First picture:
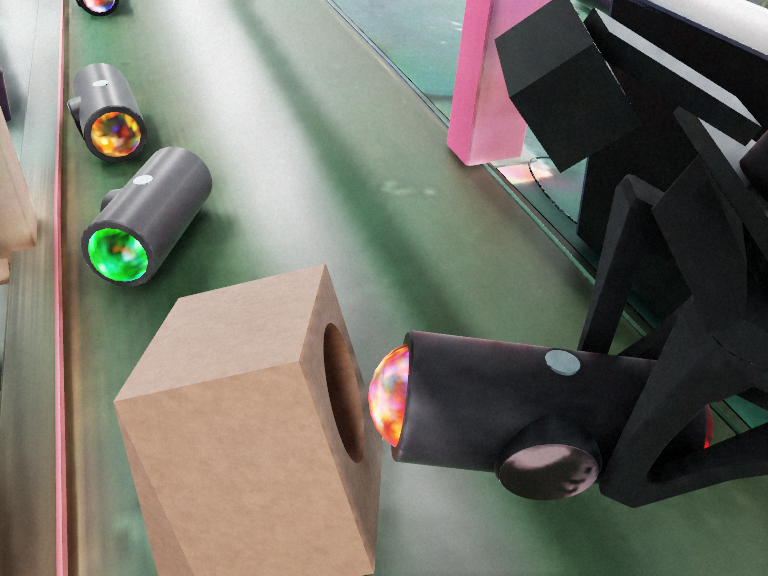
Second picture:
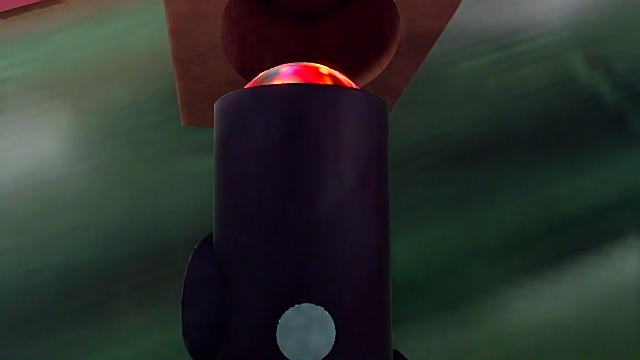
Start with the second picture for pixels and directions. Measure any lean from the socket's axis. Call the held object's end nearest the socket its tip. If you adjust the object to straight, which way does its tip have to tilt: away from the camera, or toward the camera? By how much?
Away from the camera, 23 degrees

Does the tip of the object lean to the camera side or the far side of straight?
It leans to the camera side, by 23°.

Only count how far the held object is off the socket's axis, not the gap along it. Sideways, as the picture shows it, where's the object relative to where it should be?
Too far left

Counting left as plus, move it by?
-3 mm

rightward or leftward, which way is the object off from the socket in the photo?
leftward

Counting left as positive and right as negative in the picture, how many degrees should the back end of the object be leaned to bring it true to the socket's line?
-2°

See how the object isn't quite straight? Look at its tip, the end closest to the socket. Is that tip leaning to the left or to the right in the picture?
Right

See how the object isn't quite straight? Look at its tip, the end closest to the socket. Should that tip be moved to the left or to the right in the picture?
Left
